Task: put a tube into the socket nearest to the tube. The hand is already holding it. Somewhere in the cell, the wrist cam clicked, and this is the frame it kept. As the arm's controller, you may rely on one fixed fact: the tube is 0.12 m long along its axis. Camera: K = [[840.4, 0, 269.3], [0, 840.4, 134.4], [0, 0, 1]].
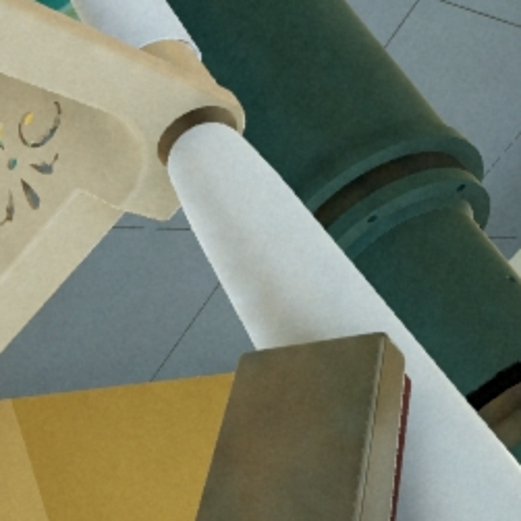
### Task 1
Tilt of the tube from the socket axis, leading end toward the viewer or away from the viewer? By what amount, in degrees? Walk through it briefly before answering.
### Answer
If it were straight, the tube would be seen about 52° from end-on
It's seen about 31° from end-on
Its rear end leans 52 - 31 = 21° toward the viewer, so its leading end points away from the viewer
So: Away, 21°
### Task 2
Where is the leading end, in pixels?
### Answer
x=207, y=159
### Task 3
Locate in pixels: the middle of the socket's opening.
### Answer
x=197, y=138
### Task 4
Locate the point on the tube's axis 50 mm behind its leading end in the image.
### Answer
x=313, y=317
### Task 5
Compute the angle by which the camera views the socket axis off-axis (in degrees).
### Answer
51°
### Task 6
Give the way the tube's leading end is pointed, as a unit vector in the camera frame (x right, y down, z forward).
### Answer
[-0.35, -0.40, 0.85]
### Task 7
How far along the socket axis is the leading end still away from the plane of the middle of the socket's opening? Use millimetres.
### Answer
5.1 mm
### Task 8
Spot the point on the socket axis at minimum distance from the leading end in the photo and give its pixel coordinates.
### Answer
x=208, y=157
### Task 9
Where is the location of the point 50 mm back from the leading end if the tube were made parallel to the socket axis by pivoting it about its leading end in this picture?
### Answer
x=343, y=387
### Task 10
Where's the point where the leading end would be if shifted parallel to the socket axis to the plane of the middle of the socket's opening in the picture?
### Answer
x=196, y=141
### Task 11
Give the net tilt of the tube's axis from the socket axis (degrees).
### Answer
22°
